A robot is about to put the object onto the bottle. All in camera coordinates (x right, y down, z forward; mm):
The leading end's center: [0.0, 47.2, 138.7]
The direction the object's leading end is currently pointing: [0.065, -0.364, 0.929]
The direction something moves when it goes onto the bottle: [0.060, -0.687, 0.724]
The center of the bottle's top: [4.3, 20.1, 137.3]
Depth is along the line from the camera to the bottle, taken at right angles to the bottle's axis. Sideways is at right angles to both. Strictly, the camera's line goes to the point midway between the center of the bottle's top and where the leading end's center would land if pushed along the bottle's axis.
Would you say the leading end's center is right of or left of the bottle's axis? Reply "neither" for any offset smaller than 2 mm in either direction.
left
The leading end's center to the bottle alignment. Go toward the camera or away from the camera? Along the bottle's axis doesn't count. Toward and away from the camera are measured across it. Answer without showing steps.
toward
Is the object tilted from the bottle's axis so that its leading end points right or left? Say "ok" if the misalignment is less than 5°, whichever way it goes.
ok
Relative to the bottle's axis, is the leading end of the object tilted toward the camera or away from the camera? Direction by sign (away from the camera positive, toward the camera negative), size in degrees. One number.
22
